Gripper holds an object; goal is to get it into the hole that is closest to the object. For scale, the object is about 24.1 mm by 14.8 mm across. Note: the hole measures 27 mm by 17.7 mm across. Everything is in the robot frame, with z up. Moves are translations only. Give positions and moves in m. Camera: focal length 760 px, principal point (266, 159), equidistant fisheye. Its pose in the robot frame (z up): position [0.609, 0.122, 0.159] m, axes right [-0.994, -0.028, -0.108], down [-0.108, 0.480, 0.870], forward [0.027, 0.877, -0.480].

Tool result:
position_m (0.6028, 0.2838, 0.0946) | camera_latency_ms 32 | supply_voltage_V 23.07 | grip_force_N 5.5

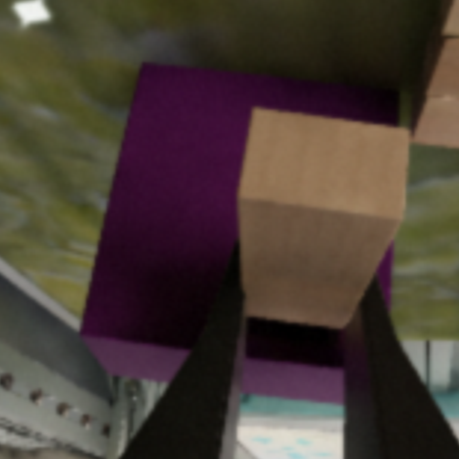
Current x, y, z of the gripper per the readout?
(0.6028, 0.2838, 0.0946)
